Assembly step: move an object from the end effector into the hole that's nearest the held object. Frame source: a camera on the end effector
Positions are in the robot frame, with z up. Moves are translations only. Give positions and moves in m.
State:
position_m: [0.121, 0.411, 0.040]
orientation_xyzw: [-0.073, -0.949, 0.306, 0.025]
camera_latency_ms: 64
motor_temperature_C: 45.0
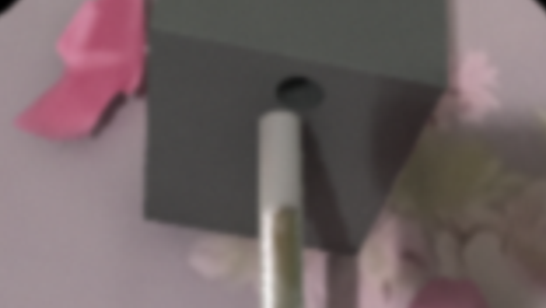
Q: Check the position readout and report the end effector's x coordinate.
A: 0.121
